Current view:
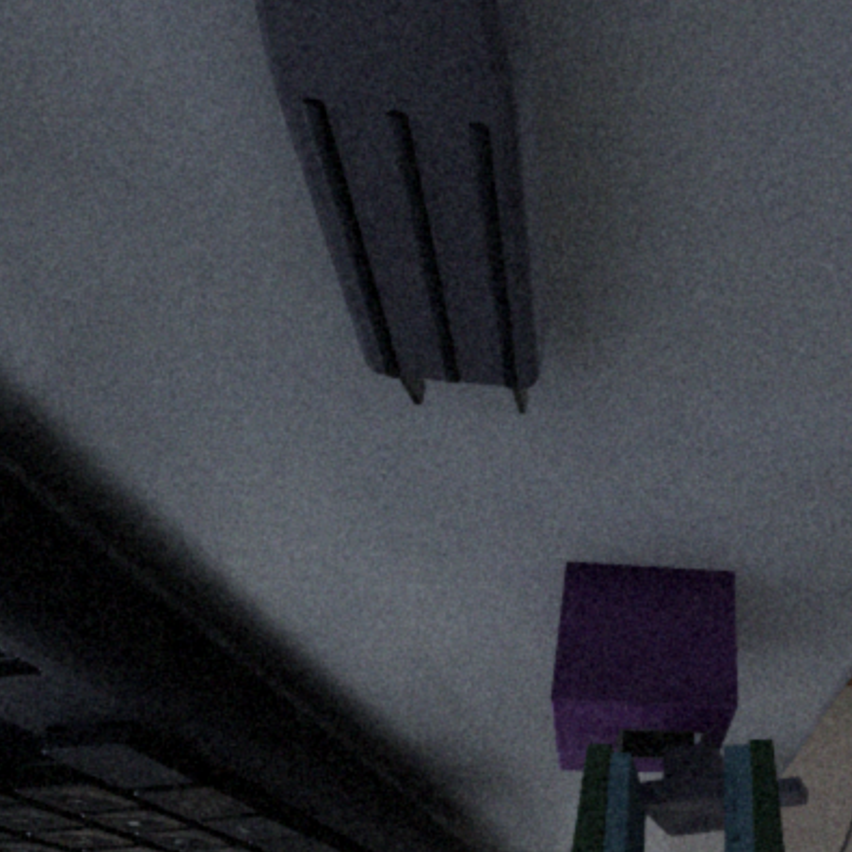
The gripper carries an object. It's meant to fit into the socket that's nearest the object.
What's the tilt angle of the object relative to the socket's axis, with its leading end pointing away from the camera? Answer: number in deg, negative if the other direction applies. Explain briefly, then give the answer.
If it were straight, the object would be seen about 72° from end-on
It's seen about 65° from end-on
Its back end leans 72 - 65 = 7° toward the camera, so its leading end points away from the camera
Answer: 7

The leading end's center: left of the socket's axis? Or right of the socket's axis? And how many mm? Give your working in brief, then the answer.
Leading end at x=695, y=754, socket at x=660, y=745
Gap along the axis ≈ 1.8 mm
Pushed straight in, it lands at x=695, y=745
Its miss has a component of 35.0 px right
Scale that way ≈ 5.58 px/mm
Offset = 35.0 / 5.58 = 6.3 mm
Answer: Right, 6.3 mm

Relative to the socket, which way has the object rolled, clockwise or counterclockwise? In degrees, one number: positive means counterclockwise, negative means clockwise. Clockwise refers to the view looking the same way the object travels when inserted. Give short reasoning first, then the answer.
Across its leading end, its midline runs from x=672, y=758 to x=718, y=751
Matched to the socket, that would run from x=670, y=753 to x=719, y=756
So it's rolled about 24° counterclockwise
Answer: 24
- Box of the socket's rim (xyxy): [621, 730, 702, 758]
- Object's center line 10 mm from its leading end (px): x=694, y=809
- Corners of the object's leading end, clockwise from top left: x=663, y=748, x=711, y=741, x=725, y=761, x=679, y=767
